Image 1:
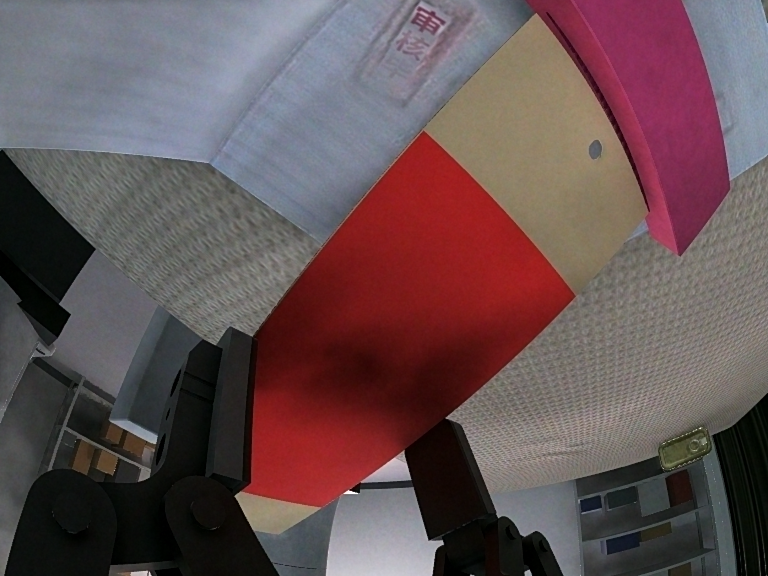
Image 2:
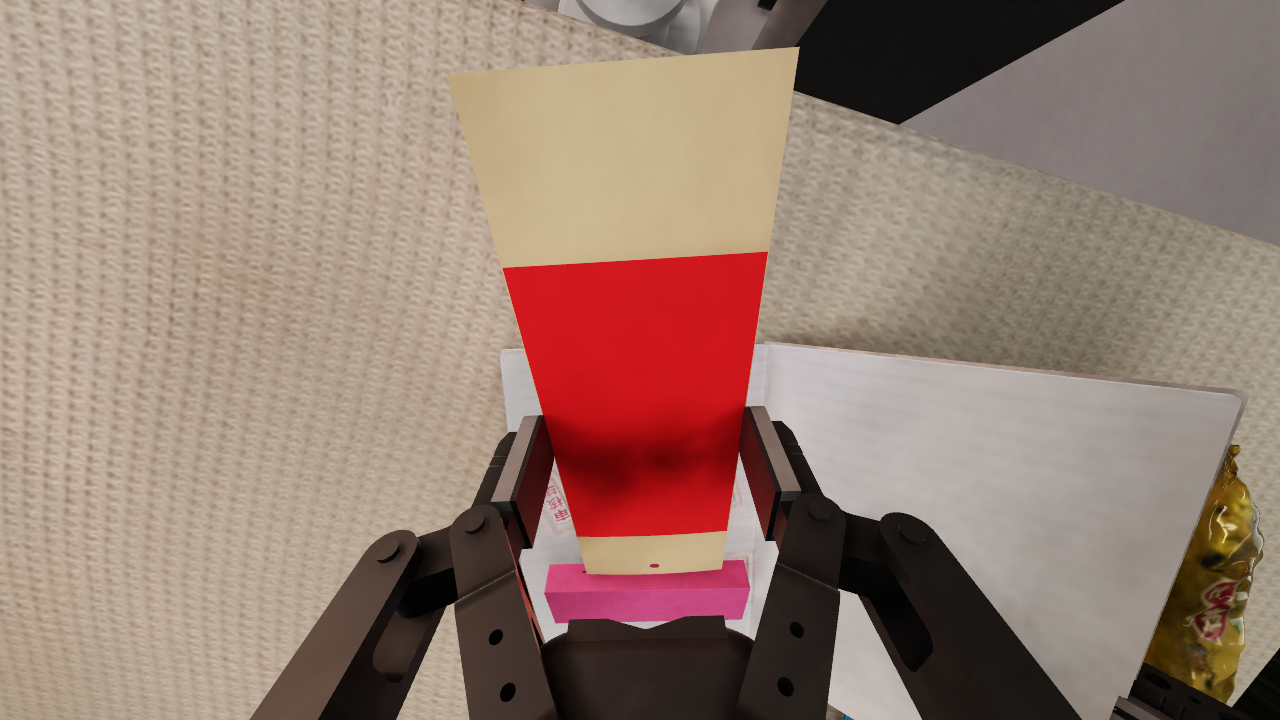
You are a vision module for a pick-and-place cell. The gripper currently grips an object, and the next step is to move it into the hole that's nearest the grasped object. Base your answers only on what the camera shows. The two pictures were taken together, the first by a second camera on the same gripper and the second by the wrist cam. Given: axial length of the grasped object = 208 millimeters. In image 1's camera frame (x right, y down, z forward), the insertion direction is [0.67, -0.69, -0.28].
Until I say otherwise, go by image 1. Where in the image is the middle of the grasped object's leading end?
(612, 129)
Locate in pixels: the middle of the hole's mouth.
(617, 128)
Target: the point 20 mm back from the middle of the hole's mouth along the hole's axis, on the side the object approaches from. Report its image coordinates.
(571, 178)
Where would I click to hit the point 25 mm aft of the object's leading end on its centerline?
(553, 197)
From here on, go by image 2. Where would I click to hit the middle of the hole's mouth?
(649, 571)
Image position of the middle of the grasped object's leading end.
(654, 572)
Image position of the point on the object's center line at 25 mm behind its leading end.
(652, 547)
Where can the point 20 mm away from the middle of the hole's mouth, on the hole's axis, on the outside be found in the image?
(648, 551)
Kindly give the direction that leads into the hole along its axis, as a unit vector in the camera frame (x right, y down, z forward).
[0.03, 0.82, 0.57]
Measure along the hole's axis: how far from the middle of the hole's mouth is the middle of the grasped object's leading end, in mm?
2.7 mm
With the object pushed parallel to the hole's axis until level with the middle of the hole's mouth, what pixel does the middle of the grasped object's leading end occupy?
(654, 575)
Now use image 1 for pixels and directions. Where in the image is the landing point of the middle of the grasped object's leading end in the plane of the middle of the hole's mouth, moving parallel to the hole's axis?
(618, 122)
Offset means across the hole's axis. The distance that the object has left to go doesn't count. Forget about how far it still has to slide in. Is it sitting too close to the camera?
Yes
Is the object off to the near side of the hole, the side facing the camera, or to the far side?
near
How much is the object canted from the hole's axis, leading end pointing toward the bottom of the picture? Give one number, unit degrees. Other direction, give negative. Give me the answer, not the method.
-1
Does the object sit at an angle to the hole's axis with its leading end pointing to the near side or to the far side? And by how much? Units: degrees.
0 deg
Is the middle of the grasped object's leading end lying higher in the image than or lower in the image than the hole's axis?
higher
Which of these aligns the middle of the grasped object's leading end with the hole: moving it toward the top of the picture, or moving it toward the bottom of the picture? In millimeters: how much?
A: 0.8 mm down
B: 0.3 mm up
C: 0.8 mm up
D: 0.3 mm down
A
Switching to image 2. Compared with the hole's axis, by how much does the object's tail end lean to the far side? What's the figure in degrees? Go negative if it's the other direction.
-1
